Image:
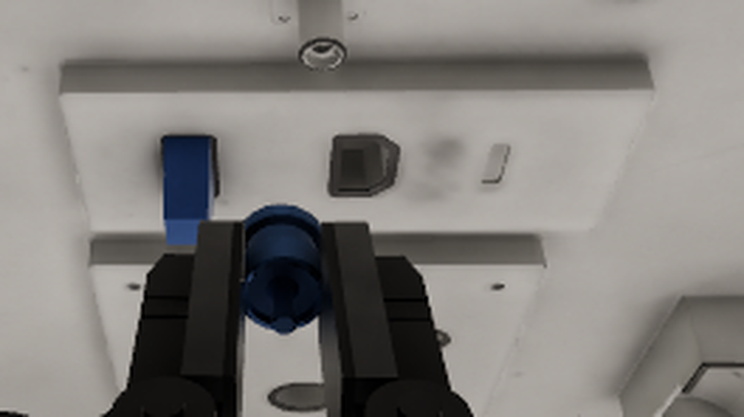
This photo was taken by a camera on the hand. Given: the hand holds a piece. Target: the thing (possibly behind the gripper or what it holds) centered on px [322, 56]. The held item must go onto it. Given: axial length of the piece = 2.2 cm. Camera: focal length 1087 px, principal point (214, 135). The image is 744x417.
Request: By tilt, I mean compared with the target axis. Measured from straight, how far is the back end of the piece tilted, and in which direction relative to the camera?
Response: 26.0°, toward the camera

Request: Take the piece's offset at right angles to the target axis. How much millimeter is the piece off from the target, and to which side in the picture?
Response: 8.2 mm to the left

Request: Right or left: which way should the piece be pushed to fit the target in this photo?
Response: It should be pushed to the right.

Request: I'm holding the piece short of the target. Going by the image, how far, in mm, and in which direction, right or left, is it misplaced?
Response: 8.2 mm, left

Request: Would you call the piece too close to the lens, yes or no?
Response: No
